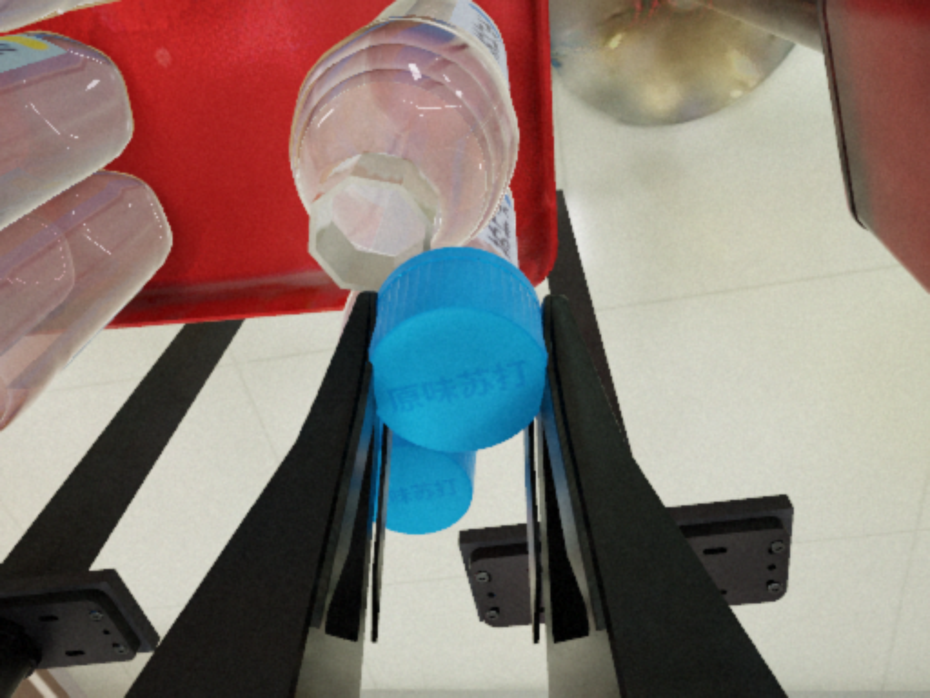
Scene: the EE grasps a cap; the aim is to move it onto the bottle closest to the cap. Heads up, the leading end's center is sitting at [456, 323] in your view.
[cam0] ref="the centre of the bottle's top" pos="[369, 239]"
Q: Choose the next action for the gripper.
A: Swing the cap's rear end 4° left, pivoting on its leading end. Move the cap 19.6 mm left and 5.7 mm toward the camera. Then push it straight on.
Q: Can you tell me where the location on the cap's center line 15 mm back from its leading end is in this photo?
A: [457, 371]
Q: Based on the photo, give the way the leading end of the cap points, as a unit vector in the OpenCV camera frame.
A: [-0.02, -0.57, 0.82]
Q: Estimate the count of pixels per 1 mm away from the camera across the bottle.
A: 4.7
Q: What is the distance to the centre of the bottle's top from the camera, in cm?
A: 13.8 cm
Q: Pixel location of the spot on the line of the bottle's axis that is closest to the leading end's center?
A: [357, 271]
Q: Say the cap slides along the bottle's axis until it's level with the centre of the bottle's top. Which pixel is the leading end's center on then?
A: [460, 286]
